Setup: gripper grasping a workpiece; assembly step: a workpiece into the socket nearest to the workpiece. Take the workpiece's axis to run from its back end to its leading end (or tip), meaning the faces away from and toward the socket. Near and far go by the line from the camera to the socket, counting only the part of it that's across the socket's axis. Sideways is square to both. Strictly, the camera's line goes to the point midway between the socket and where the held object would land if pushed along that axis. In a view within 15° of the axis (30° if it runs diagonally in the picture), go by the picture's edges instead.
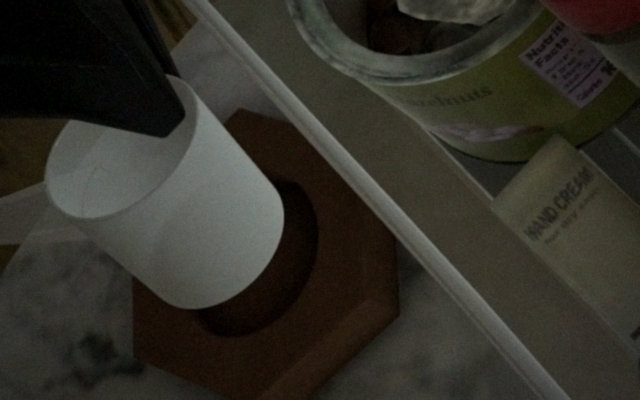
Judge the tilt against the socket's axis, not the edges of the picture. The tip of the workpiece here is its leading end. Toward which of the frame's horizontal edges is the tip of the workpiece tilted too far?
Toward the bottom edge

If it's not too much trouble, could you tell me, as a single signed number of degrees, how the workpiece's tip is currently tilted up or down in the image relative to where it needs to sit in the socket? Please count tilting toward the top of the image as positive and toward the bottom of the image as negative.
-13°

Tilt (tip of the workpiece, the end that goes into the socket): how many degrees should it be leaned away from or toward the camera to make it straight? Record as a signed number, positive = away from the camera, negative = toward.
6°

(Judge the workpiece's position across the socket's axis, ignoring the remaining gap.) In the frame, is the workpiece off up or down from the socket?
down

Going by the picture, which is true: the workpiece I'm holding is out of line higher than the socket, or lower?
lower
